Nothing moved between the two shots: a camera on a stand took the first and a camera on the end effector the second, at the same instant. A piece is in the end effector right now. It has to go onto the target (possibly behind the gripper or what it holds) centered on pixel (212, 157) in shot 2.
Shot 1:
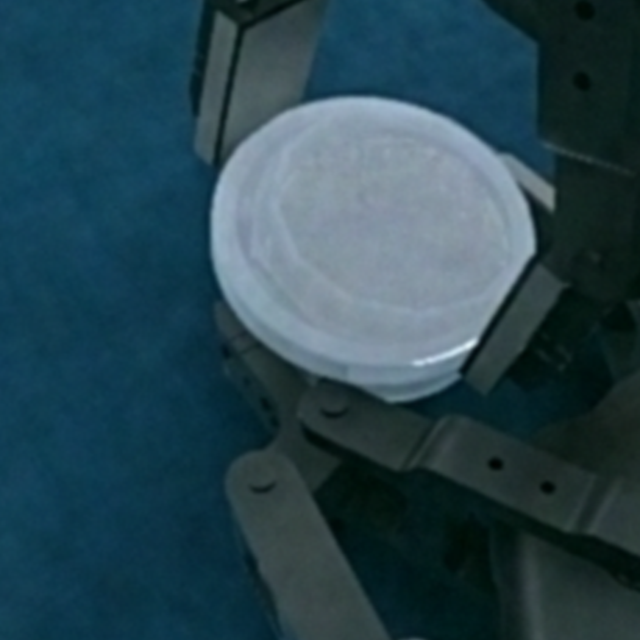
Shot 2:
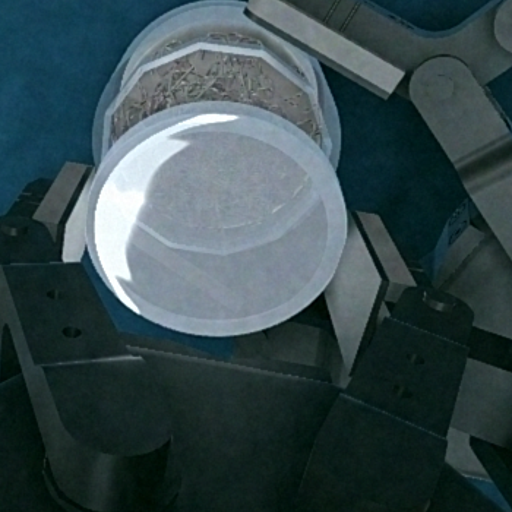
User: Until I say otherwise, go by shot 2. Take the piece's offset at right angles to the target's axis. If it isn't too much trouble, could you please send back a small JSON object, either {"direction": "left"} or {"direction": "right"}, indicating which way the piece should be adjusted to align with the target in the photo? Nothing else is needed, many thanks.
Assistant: {"direction": "left"}
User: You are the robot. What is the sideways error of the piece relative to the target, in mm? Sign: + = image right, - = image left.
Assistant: +1.0 mm
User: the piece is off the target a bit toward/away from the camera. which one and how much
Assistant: away, 14.6 mm
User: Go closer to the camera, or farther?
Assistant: Closer.
